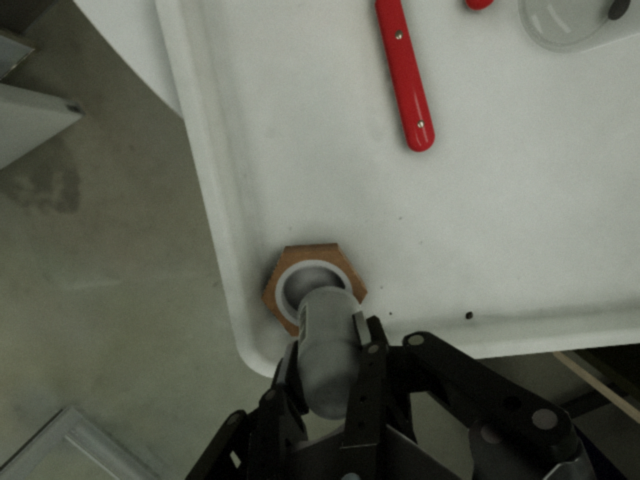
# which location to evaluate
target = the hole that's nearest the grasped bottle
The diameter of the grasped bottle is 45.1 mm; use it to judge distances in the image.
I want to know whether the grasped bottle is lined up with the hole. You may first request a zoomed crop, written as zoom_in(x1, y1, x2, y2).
zoom_in(220, 220, 470, 470)
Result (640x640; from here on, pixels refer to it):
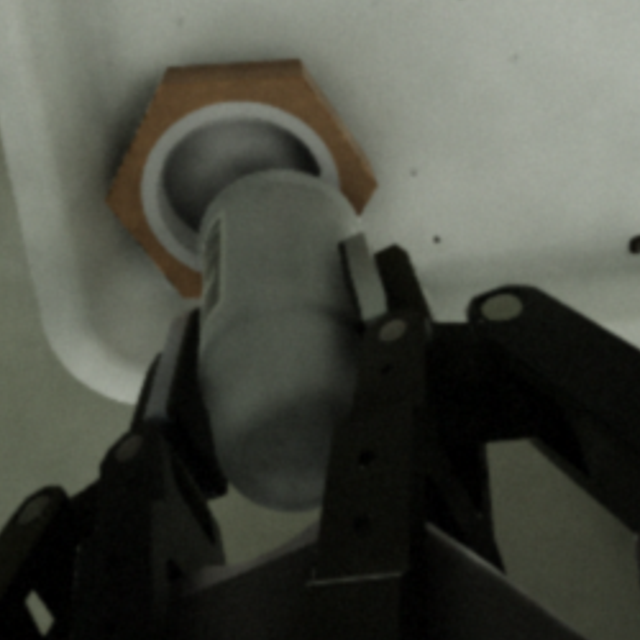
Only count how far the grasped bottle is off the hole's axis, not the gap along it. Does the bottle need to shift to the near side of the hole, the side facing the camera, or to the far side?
near
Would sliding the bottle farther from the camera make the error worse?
Yes
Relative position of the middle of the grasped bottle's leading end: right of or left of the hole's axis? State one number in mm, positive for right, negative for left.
10.9
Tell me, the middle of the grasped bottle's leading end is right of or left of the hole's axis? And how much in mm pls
10.9 mm right
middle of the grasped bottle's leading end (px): [280, 243]
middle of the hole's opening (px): [240, 194]
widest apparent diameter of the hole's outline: 167 px
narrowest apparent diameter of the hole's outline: 150 px
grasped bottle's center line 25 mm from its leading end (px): [283, 297]
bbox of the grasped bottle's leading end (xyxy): [198, 167, 361, 314]
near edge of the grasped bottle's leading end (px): [280, 167]
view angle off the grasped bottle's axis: 30.5 deg
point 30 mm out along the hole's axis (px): [236, 256]
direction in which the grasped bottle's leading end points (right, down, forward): [0.00, -0.26, 0.97]
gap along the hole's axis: 3.0 mm
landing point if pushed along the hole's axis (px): [279, 237]
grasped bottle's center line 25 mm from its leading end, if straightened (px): [282, 299]
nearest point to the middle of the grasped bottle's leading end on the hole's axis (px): [240, 199]
